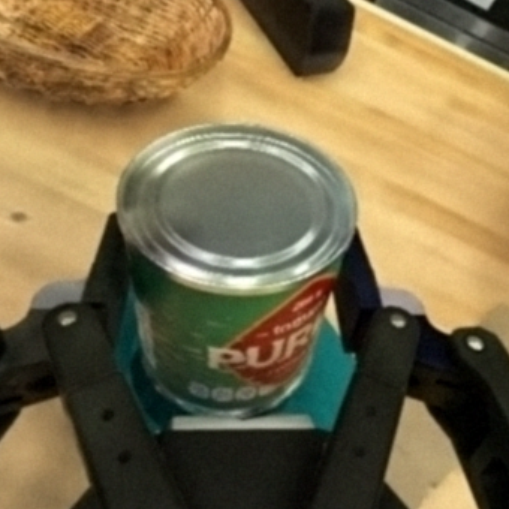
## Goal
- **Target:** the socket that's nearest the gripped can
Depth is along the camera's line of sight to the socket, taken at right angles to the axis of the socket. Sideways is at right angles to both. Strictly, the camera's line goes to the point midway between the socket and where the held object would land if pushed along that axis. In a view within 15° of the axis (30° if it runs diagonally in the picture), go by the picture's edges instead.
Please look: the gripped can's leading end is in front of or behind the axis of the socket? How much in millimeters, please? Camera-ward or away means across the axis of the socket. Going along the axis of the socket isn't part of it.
3.7 mm behind
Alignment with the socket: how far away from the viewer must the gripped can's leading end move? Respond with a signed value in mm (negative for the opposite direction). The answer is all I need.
-3.7
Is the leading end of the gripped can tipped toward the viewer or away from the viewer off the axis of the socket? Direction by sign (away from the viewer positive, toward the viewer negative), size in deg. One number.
-2
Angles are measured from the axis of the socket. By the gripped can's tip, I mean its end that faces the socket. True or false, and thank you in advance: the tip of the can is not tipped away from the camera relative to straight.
True
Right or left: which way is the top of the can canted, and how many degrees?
Left, 13 degrees
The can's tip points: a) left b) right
b
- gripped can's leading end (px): (228, 333)
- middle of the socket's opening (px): (216, 357)
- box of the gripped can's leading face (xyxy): [139, 266, 313, 419]
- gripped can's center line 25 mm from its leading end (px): (232, 296)
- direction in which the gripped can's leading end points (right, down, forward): [-0.12, 0.70, 0.71]
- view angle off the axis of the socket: 23 degrees
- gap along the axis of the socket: 16.6 mm
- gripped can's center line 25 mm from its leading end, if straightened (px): (244, 305)
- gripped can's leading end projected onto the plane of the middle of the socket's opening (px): (219, 349)
